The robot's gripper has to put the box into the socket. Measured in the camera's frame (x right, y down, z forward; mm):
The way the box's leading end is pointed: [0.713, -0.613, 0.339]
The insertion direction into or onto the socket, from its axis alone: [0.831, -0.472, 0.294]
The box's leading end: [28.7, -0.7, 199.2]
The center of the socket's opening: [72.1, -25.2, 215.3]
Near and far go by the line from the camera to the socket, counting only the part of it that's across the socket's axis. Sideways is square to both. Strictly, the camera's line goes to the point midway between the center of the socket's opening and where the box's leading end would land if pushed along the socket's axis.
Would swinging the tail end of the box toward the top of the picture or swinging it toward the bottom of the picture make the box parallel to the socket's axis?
Up
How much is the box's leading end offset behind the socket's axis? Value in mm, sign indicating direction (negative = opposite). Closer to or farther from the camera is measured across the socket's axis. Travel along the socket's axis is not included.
-0.8
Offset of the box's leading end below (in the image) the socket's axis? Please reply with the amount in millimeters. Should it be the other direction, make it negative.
-0.1
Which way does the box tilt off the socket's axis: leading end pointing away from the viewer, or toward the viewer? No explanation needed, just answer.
Away
